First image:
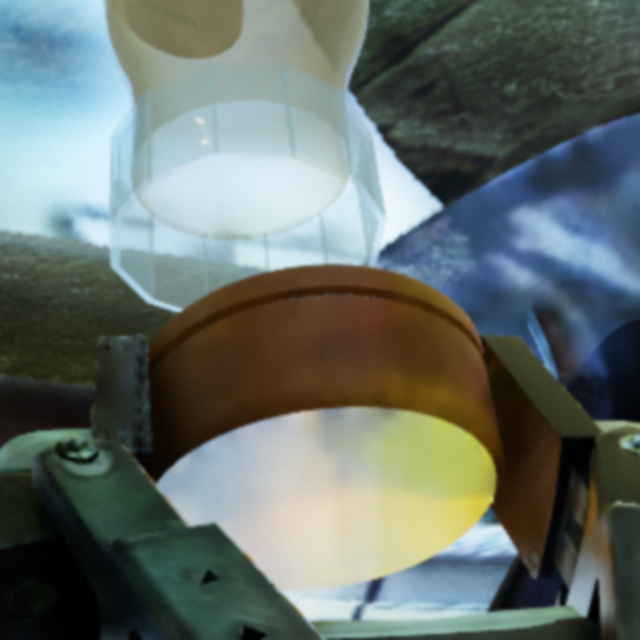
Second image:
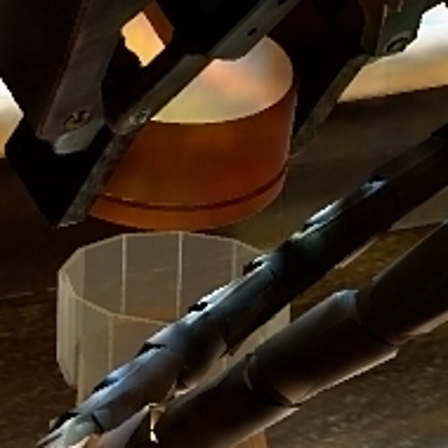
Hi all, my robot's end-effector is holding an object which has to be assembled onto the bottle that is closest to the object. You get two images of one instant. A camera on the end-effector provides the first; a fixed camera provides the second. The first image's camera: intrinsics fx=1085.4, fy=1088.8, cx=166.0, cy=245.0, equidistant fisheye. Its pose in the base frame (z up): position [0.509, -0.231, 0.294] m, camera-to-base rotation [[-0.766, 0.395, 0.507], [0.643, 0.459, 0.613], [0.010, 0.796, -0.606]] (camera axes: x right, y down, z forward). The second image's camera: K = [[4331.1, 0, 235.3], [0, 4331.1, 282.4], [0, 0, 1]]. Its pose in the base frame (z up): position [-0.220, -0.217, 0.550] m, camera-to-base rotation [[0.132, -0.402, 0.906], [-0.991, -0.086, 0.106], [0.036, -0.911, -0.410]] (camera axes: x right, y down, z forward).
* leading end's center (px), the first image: (309, 380)
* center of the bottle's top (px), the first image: (247, 245)
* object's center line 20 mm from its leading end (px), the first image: (323, 488)
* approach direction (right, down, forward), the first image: [-0.01, -0.80, 0.61]
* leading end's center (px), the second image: (155, 164)
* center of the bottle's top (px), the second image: (174, 276)
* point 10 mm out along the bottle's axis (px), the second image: (176, 232)
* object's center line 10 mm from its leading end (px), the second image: (161, 122)
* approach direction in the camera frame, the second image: [-0.04, 0.91, 0.41]
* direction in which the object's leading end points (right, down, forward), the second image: [-0.14, 0.85, 0.51]
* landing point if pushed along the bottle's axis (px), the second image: (151, 290)
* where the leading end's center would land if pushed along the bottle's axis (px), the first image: (295, 237)
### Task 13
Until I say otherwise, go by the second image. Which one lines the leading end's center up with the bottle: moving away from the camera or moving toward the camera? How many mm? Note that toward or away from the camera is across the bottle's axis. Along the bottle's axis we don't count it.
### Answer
away, 7.0 mm
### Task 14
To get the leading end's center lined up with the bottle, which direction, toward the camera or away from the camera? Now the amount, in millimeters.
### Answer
away, 7.0 mm
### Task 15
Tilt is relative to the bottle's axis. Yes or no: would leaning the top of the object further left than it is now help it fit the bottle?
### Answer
yes
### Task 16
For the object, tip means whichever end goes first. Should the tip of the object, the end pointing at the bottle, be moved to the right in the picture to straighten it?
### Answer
Yes
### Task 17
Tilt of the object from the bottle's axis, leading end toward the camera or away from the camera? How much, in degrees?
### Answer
away, 7°
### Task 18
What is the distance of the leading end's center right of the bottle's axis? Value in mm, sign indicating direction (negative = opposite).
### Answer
-4.7
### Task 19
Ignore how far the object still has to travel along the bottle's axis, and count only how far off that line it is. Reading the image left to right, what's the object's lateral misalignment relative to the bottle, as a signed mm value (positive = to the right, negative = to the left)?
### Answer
-4.7 mm
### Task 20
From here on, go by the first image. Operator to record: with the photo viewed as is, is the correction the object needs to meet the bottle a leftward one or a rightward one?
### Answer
Leftward
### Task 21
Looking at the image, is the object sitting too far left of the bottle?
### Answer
No
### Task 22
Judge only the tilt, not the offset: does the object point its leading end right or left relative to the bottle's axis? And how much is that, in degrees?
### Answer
left, 1°
